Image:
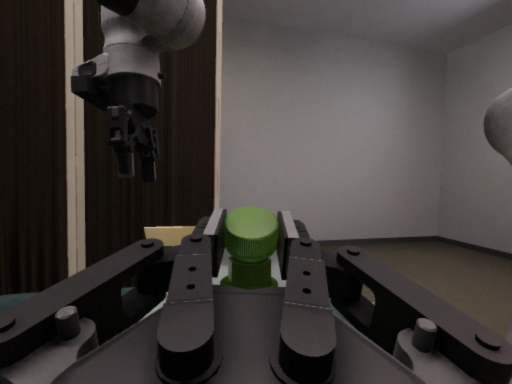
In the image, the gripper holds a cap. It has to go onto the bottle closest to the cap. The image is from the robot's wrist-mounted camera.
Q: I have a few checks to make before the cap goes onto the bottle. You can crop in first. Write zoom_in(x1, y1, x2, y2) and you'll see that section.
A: zoom_in(190, 180, 290, 280)
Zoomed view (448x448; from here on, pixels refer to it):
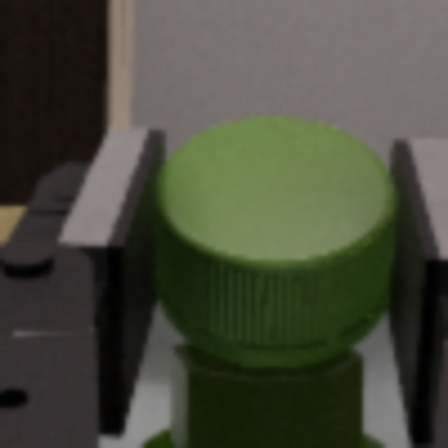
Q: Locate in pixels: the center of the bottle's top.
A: (267, 352)
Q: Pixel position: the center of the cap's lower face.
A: (273, 279)
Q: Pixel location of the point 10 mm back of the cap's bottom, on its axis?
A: (275, 220)
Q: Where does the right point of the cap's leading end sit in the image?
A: (390, 281)
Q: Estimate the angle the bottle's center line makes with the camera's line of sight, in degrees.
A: 73
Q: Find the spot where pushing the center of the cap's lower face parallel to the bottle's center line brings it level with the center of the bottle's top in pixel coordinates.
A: (271, 352)
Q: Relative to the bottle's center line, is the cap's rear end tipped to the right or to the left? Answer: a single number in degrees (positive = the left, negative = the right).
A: 0
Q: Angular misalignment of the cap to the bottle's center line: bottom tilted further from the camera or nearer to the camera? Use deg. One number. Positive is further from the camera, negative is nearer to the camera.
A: 31
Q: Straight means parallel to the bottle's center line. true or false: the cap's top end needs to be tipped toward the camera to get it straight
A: false
